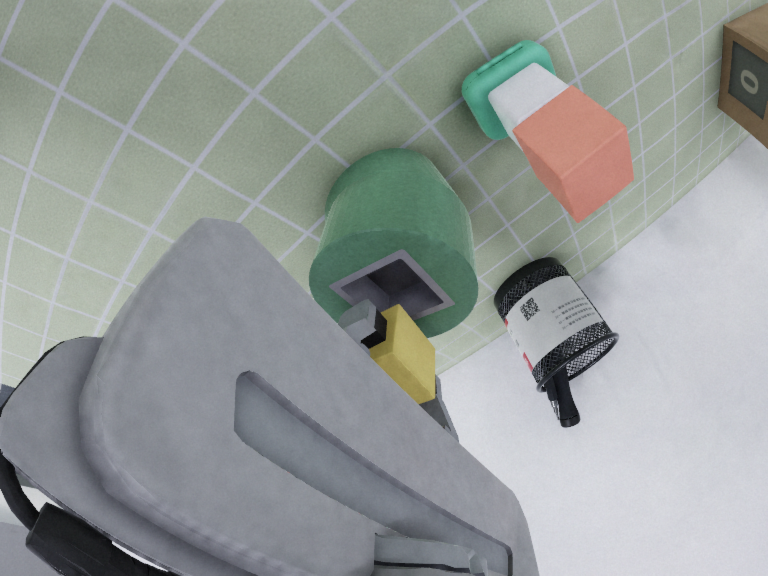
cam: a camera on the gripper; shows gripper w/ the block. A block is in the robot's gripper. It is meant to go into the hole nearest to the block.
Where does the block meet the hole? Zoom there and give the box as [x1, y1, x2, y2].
[290, 190, 510, 410]
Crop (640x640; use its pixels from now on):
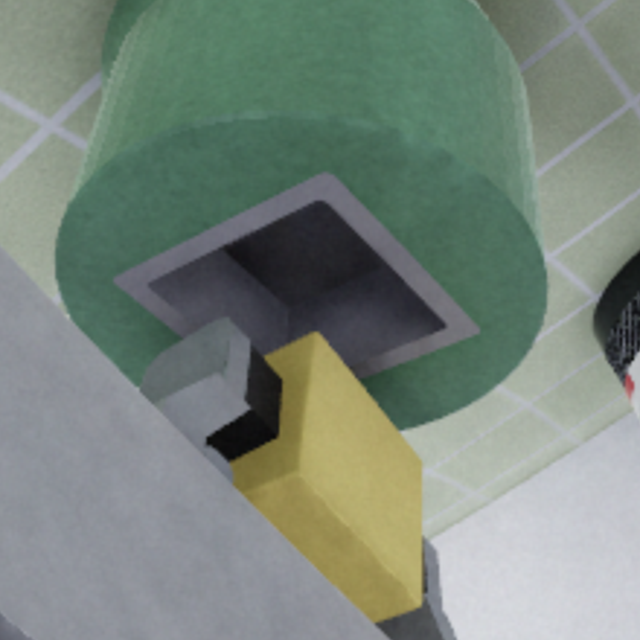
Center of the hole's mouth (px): x=298, y=306
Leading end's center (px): x=289, y=434
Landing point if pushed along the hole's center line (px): x=293, y=394
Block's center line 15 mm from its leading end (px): x=278, y=495
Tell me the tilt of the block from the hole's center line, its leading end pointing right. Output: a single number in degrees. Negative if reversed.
3
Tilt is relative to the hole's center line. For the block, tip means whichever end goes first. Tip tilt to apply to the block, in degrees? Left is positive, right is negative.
+3°
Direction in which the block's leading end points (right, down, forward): [0.13, -0.56, 0.82]
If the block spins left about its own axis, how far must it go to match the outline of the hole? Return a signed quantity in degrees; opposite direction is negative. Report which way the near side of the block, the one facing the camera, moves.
1
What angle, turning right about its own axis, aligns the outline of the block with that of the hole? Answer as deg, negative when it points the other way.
-1
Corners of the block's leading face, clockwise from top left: x=153, y=406, x=317, y=326, x=425, y=460, x=265, y=525
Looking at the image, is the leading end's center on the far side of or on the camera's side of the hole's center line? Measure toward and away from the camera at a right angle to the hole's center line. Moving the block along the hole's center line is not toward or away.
Far side
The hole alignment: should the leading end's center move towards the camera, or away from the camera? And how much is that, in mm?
24.7 mm towards
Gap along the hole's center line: 8.6 mm
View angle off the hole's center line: 50 degrees
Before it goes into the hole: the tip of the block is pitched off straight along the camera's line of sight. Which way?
Away from the lens
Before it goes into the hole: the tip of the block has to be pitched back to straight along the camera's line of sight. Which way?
Toward the lens
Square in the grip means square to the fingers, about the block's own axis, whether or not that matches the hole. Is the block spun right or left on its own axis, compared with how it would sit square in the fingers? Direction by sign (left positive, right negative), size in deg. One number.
-1
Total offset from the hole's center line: 24.7 mm
